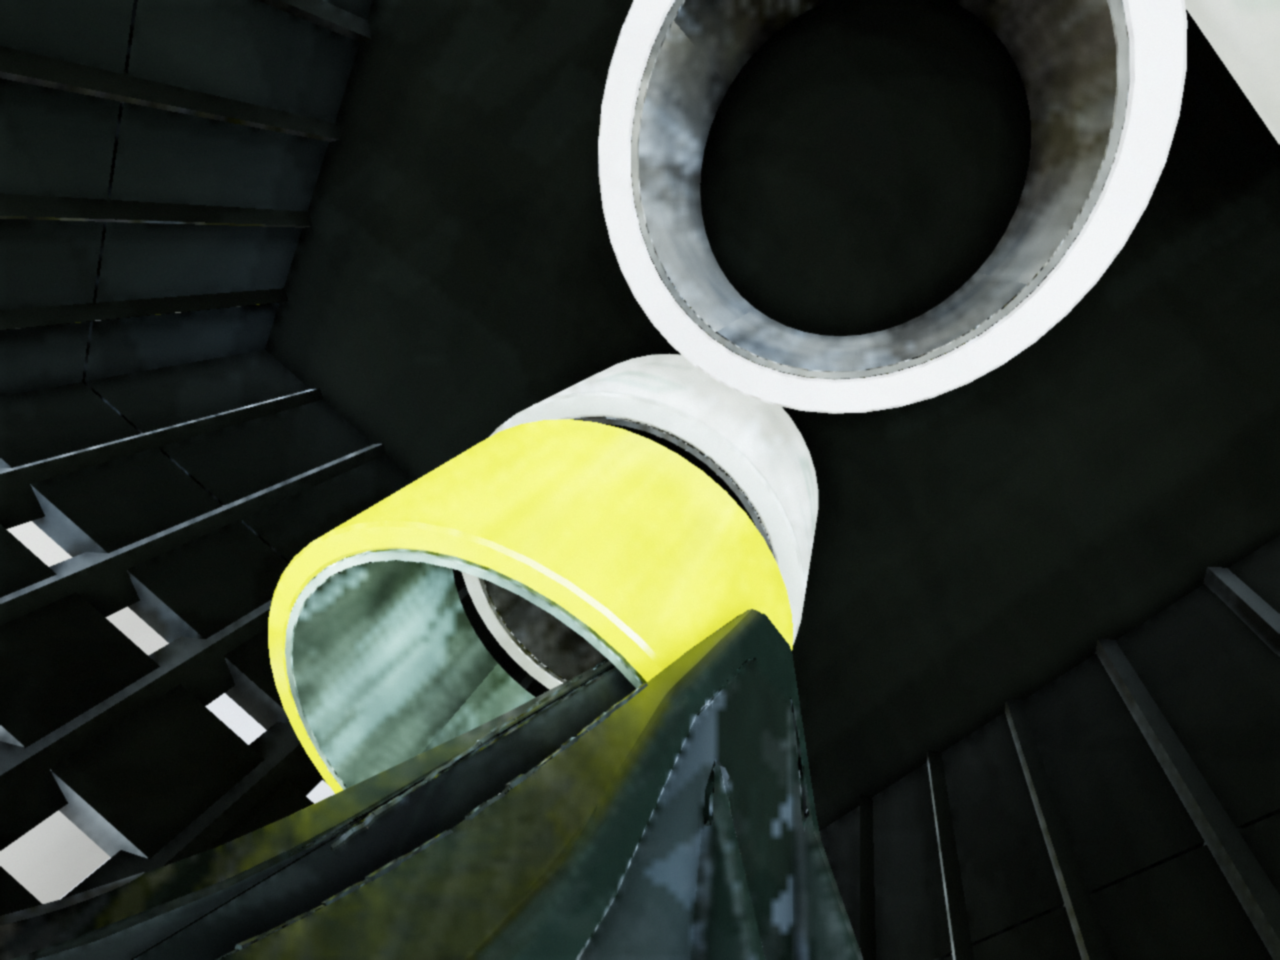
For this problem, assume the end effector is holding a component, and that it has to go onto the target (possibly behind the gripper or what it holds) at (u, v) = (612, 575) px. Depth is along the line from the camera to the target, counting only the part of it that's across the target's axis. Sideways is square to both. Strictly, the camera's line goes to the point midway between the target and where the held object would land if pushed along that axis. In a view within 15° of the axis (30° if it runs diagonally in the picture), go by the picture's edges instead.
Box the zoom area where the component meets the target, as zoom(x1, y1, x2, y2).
zoom(310, 320, 890, 900)
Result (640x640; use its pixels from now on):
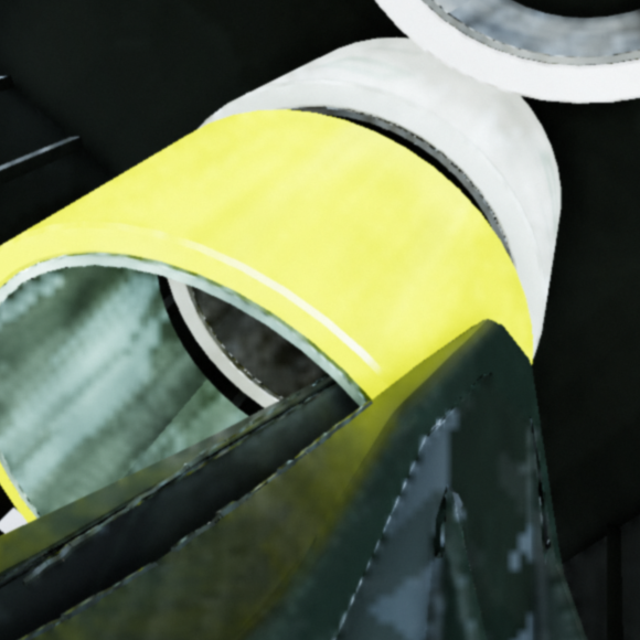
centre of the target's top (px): (333, 282)
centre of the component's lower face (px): (313, 315)
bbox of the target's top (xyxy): [158, 81, 543, 449]
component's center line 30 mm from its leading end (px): (236, 418)
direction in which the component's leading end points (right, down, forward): [0.36, -0.40, 0.85]

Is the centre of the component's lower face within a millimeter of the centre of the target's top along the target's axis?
no
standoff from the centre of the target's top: 0.0125 m
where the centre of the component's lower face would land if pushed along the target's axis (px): (335, 285)

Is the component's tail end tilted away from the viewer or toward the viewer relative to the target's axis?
away

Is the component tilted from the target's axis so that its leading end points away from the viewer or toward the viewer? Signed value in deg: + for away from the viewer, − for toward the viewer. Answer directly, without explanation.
-4.1

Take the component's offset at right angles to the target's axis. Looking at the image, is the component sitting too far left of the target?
No

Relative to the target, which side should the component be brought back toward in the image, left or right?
Left
